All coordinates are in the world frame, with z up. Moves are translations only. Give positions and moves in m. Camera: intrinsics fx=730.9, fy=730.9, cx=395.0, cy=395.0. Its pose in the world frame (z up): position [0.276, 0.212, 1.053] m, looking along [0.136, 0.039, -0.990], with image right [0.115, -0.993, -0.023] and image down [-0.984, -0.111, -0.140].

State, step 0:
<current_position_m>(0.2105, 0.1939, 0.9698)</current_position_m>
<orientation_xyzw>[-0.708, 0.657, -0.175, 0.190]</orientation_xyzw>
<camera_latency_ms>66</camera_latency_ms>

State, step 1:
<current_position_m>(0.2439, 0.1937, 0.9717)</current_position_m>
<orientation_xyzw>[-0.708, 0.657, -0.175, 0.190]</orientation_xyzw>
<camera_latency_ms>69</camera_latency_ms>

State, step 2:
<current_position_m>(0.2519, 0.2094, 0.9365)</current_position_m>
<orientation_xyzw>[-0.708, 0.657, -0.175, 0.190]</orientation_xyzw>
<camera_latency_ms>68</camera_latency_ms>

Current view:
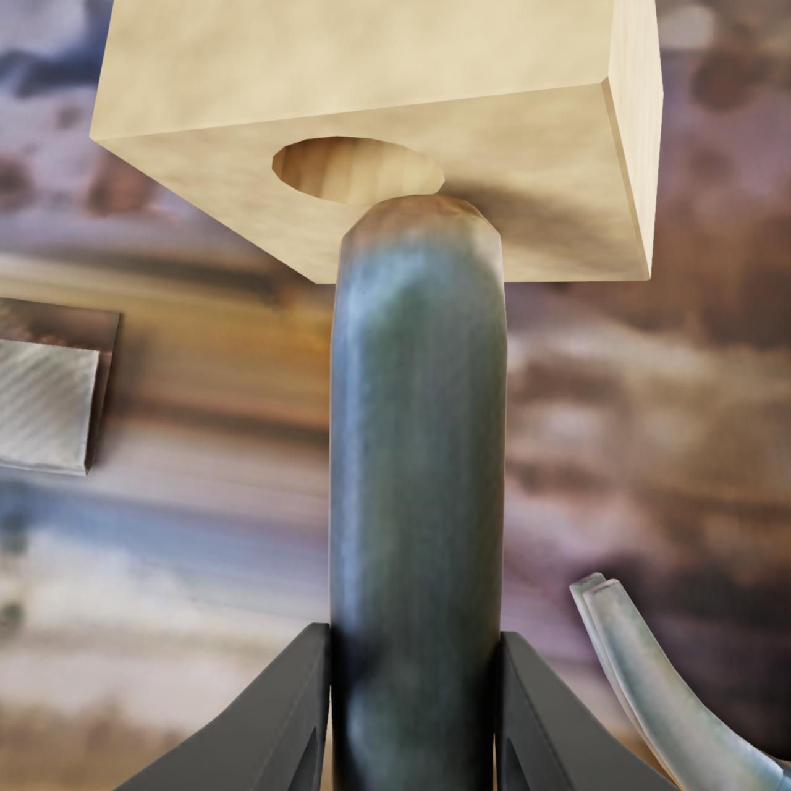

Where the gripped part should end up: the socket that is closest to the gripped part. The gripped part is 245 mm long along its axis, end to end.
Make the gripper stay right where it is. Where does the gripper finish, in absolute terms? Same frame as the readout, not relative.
(0.2519, 0.2094, 0.9365)
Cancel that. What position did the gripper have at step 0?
(0.2105, 0.1939, 0.9698)
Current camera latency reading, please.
68 ms
